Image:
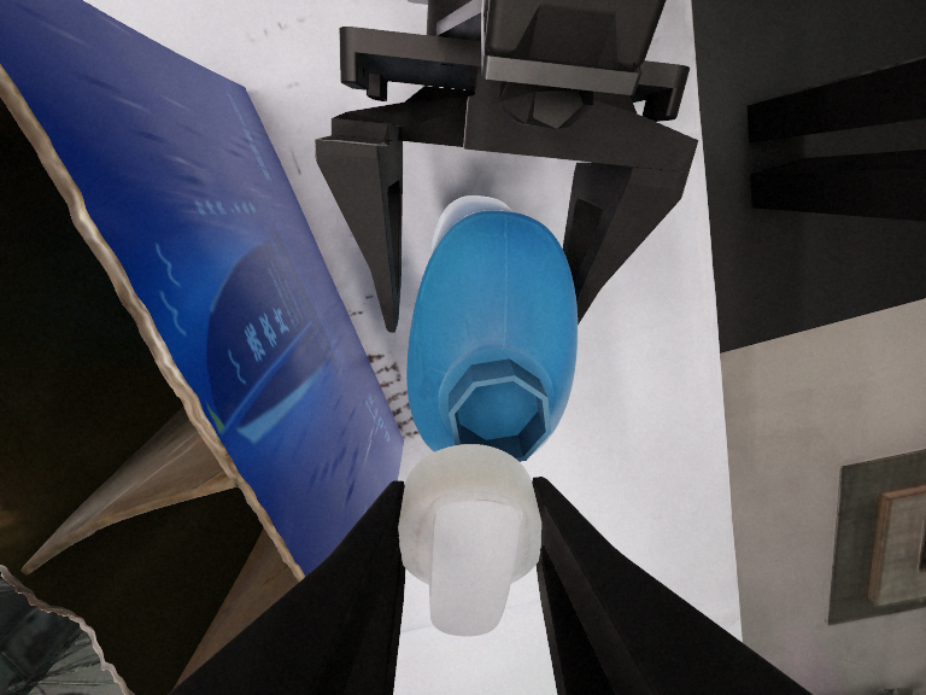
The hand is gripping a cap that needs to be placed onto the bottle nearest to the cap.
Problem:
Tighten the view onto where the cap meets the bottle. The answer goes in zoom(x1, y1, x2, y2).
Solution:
zoom(300, 350, 610, 660)
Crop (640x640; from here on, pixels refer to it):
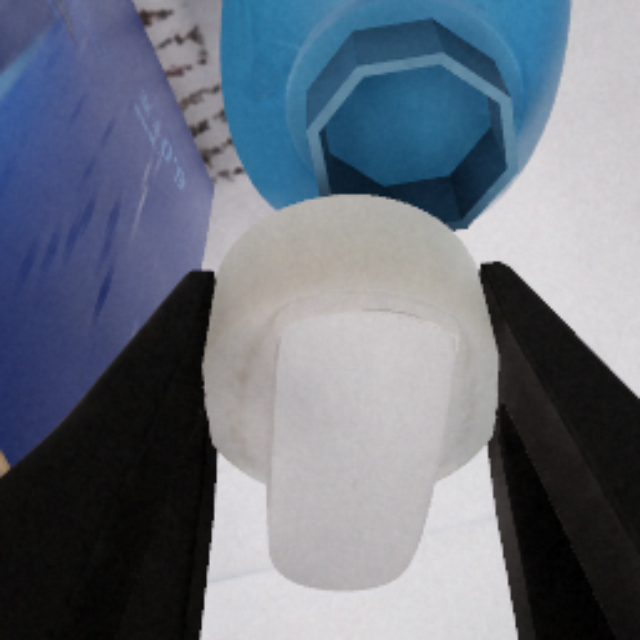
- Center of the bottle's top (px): (414, 151)
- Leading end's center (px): (347, 301)
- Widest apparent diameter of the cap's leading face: 268 px
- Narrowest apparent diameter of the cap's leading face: 201 px
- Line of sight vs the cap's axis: 44.8°
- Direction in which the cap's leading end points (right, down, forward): [-0.02, -0.44, 0.90]
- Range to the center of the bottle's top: 11.1 cm
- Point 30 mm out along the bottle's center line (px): (450, 321)
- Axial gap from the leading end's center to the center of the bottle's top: 0.0090 m
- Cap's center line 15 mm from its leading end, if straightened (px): (353, 399)
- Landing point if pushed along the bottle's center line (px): (344, 253)
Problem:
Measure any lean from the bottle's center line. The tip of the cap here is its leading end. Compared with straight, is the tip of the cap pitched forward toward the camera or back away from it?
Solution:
The tip is pitched forward toward the camera.
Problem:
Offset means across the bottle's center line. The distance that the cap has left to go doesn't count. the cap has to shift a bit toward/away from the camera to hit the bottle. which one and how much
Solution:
toward, 13.6 mm
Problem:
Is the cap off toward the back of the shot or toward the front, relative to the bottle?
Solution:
Toward the back
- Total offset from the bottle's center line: 0.0170 m
